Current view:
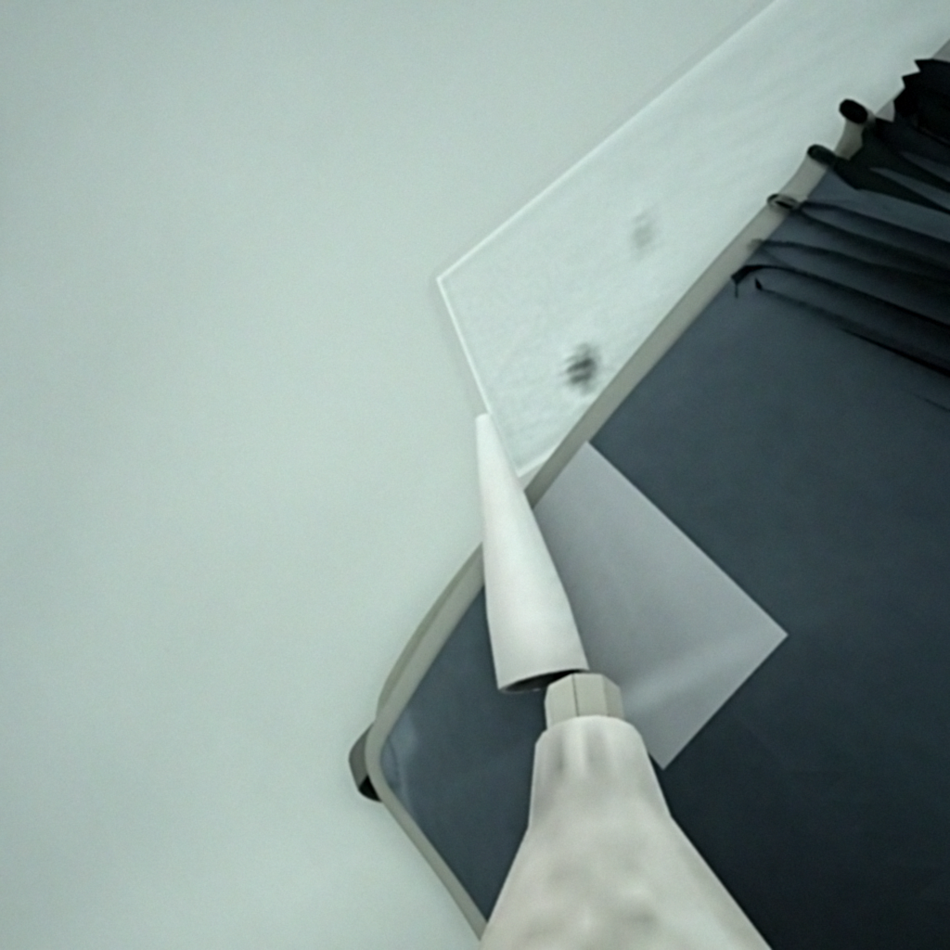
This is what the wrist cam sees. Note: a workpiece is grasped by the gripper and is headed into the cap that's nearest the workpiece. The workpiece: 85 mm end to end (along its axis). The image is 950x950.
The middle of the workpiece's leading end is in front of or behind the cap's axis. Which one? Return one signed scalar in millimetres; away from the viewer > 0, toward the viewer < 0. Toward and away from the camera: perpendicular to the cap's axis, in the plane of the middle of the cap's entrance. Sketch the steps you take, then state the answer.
Leading end at (581, 694), cap at (543, 681)
Gap along the axis ≈ 4.5 mm
Pushed straight in, it lands at (574, 666)
Its miss has a component of 7.7 px toward the viewer
Scale that way ≈ 1.01 px/mm
Offset = 7.7 / 1.01 = 7.6 mm
Final answer: -7.6

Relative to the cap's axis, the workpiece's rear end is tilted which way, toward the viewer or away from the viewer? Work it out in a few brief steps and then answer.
If it were straight, the workpiece would be seen about 82° from end-on
It's seen about 56° from end-on
Its rear end leans 82 - 56 = 26° toward the viewer, so its leading end points away from the viewer
Final answer: Toward

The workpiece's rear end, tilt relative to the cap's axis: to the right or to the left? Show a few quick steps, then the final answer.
Leading end at (581, 694)
30 mm back along its center line: (608, 892)
If it were straight, that would be at (633, 905)
The difference has a component of 22.1 px to the left
At about 7.36 px/mm, that's 22.1 / 7.36 = 3.0 mm
Its rear end leans asin(3.0 / 30) = 6° that way, so its leading end points to the right
Final answer: Left

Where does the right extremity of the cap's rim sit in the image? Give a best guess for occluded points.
(582, 672)

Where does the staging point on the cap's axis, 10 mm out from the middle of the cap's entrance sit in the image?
(557, 742)

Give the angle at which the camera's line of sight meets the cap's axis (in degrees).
81°
